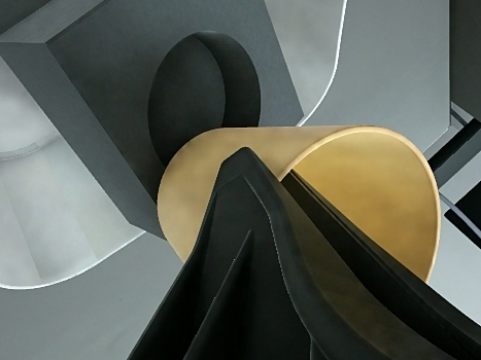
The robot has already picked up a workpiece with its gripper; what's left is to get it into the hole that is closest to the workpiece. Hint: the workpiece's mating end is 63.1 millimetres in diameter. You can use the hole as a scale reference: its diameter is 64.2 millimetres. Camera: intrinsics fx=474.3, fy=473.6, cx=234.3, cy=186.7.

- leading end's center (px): [220, 196]
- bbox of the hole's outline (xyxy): [148, 30, 260, 184]
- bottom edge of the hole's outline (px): [193, 184]
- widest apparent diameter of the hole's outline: 154 px
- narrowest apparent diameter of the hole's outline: 112 px
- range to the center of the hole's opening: 20.3 cm
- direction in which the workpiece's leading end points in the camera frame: [-0.51, -0.22, 0.83]
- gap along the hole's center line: 13.2 mm
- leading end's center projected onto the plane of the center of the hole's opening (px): [199, 189]
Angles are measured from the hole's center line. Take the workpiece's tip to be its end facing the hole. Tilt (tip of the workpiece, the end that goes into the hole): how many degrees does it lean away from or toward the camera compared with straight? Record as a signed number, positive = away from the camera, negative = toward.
15°
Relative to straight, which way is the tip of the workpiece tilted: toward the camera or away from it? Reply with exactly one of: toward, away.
away
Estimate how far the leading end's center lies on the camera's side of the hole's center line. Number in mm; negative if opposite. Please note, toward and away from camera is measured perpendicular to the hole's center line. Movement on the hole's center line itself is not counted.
-4.4
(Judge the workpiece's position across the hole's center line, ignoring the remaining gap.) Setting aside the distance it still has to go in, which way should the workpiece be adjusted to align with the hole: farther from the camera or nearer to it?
Nearer
